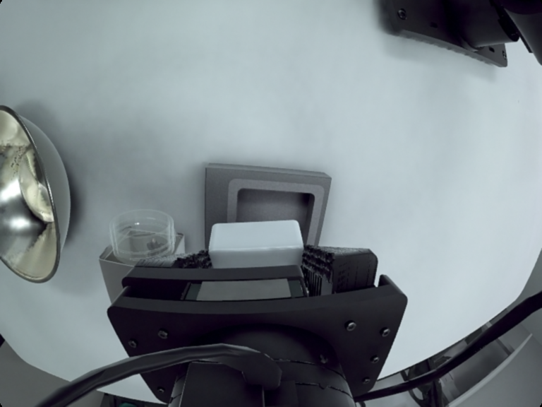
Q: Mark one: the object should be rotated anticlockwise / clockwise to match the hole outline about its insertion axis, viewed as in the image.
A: clockwise
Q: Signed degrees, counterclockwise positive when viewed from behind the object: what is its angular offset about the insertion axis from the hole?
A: +8
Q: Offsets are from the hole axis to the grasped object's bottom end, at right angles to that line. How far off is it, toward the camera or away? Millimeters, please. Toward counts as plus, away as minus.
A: -10.2 mm
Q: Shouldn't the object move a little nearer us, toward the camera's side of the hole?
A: Yes
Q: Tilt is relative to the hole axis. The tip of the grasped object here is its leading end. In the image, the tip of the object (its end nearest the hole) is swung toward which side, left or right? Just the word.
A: right
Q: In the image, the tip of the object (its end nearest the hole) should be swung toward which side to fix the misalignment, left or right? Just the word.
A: left
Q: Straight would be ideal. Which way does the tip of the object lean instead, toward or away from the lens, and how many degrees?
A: Toward the lens, 17°
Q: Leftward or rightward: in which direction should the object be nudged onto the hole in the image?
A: Rightward
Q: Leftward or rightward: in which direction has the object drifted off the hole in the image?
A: Leftward
